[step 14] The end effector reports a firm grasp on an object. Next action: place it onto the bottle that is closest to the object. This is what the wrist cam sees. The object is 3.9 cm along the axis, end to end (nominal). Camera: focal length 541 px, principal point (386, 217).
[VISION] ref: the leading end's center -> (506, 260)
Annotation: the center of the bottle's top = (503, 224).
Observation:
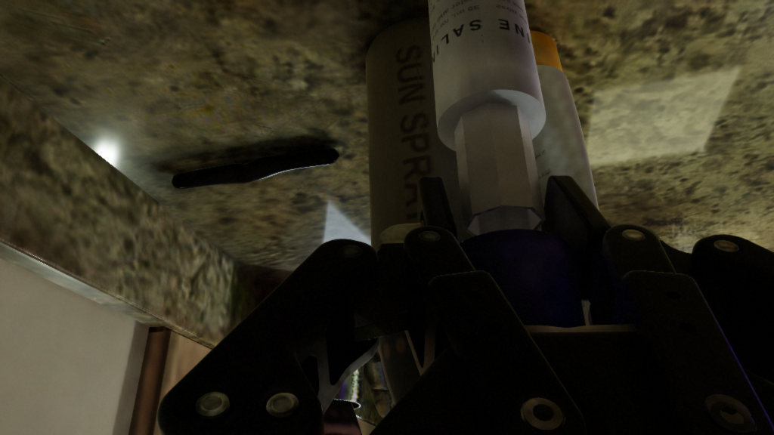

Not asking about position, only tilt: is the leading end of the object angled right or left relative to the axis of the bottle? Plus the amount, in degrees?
0°
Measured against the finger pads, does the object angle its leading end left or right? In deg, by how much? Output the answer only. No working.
1° right
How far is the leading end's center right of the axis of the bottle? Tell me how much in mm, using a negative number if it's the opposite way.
-0.6
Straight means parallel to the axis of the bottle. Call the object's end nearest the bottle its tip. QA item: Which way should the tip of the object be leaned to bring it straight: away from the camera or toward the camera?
The tip should be leaned 5° toward the camera.
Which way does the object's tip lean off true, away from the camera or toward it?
Away
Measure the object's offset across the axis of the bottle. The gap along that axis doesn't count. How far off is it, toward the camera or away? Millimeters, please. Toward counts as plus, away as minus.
+2.0 mm
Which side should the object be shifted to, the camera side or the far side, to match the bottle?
The far side, 2.0 mm.
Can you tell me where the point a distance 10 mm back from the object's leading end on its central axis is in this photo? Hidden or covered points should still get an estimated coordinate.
(510, 292)
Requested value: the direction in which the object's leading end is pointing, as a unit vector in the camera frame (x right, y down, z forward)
[0.00, -0.84, 0.54]
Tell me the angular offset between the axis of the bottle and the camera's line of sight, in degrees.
64
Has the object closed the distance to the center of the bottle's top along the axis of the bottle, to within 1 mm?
no
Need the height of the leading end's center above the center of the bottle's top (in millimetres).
12.2
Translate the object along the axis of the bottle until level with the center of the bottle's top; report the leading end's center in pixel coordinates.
(501, 221)
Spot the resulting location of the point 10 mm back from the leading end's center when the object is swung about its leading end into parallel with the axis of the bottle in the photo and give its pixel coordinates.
(510, 293)
